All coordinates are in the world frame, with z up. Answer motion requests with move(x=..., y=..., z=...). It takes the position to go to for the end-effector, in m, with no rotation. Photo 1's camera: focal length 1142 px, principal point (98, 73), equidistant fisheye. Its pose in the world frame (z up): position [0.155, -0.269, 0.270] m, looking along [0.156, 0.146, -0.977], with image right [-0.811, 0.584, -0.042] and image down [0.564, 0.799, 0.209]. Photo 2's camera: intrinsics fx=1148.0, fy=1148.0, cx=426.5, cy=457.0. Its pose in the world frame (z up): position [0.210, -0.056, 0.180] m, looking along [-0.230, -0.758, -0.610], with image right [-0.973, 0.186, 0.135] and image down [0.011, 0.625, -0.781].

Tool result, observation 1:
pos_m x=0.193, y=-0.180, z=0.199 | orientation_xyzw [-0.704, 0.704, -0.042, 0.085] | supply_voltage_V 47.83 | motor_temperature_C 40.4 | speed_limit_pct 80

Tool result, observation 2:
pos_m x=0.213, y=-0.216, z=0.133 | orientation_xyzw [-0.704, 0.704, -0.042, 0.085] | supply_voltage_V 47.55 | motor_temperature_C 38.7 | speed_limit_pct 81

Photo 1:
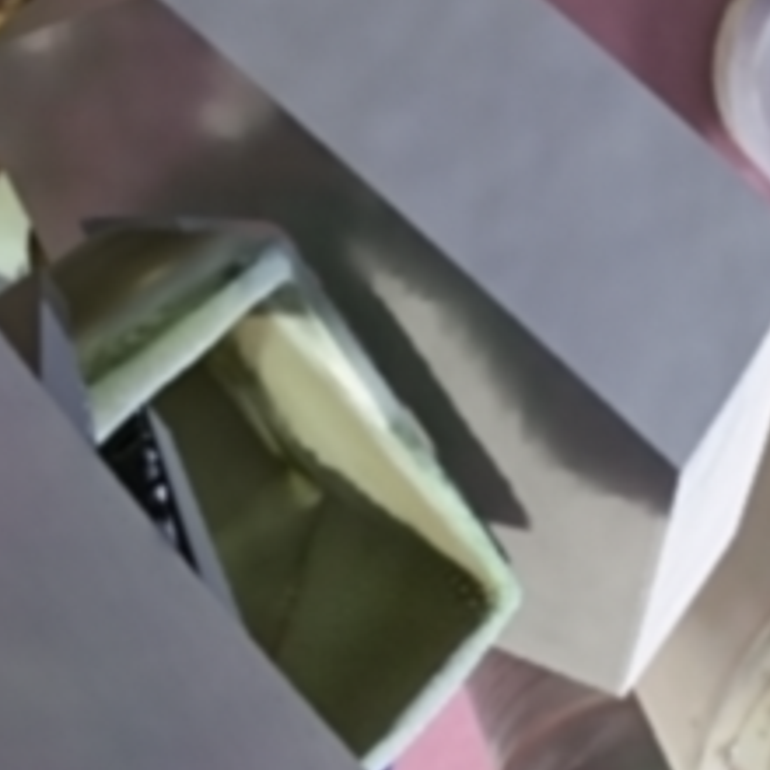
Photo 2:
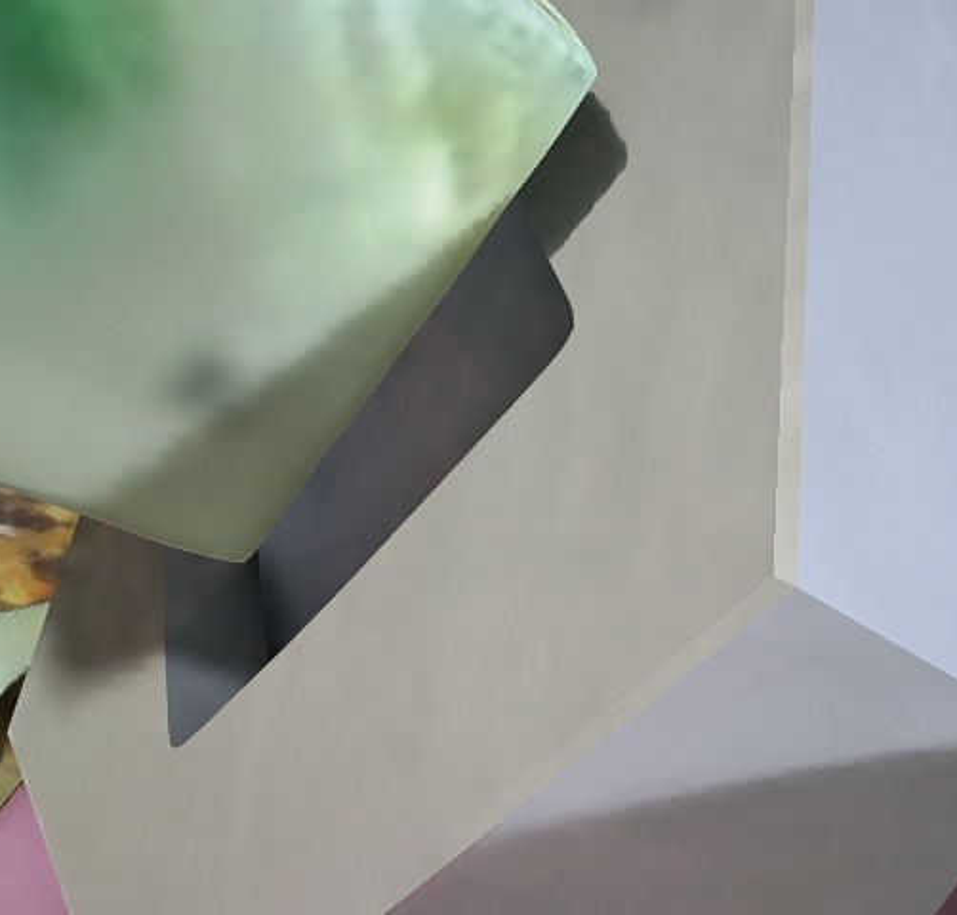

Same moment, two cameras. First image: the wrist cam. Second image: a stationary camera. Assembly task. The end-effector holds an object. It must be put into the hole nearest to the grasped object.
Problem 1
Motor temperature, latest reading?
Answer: 38.7 C
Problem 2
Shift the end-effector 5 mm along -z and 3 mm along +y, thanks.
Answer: move(x=0.213, y=-0.213, z=0.128)
